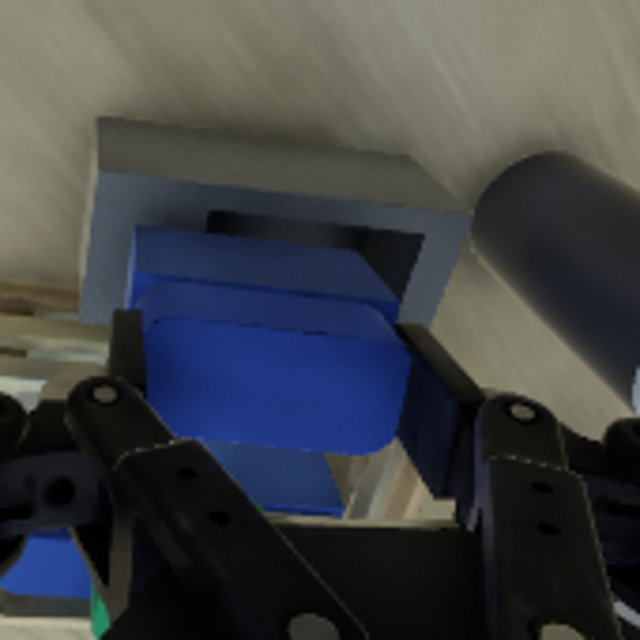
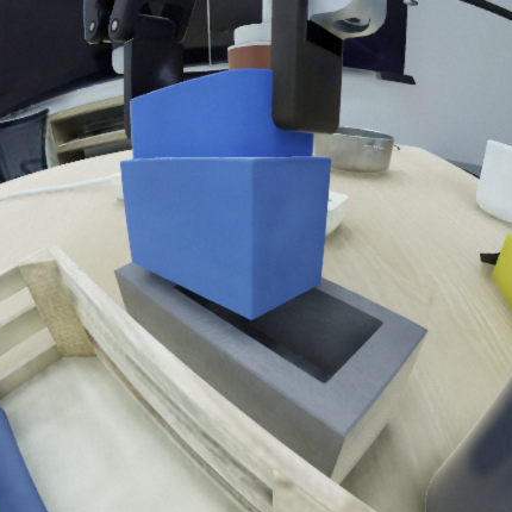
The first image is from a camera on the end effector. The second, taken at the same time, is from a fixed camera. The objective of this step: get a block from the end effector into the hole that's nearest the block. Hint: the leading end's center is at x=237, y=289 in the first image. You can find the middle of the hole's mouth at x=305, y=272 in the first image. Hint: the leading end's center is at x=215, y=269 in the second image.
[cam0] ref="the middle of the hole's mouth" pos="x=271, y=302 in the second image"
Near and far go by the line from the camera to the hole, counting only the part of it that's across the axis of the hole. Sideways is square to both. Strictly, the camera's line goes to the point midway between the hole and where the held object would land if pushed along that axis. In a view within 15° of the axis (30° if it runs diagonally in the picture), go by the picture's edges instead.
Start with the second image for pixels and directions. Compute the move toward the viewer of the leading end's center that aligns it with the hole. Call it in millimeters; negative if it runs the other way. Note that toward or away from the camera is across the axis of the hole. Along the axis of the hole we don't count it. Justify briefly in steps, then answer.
The second image: leading end at x=215, y=269, hole at x=271, y=302
The first image: leading end at x=237, y=289, hole at x=305, y=272
Let g be the gap along the axis, d the offset away from the second image's camera, and s the offset to the right in the second image
s ≈ -17.2 mm
In the second image it looks 11.0 mm out along the axis: 0.8 g + 0.59 d + 0.06 s = 11.0
In the first image it looks -4.5 mm out along the axis: 0.53 g - 0.84 d - 0.13 s = -4.5
Solving: g = 6.2 mm, d = 11.9 mm
=> 11.9

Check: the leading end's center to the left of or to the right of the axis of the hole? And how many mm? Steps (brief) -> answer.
Leading end at x=215, y=269, hole at x=271, y=302
Gap along the axis ≈ 6.1 mm
Pushed straight in, it lands at x=217, y=284
Its miss has a component of 52.7 px to the left
Scale that way ≈ 3.06 px/mm
Offset = 52.7 / 3.06 = 17.2 mm
=> left, 17.2 mm

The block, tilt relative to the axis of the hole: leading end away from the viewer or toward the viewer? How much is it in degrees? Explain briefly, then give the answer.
If it were straight, the block would be seen about 60° from end-on
It's seen about 68° from end-on
Its back end leans 68 - 60 = 8° away from the viewer, so its leading end points toward the viewer
=> toward, 8°

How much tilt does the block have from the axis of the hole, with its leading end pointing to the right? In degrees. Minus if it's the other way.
-2

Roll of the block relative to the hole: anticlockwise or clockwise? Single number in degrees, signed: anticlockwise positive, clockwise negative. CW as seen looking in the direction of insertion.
1
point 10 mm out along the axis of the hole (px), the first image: x=314, y=288
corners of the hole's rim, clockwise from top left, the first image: x=209, y=209, x=426, y=234, x=392, y=328, x=189, y=308
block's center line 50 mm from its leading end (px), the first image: x=265, y=371
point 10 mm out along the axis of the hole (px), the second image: x=271, y=275
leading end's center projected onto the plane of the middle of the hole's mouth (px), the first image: x=234, y=279

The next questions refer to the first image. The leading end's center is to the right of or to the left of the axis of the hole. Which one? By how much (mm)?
left, 19.6 mm

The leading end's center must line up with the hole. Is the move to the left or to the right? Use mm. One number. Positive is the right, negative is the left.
19.6
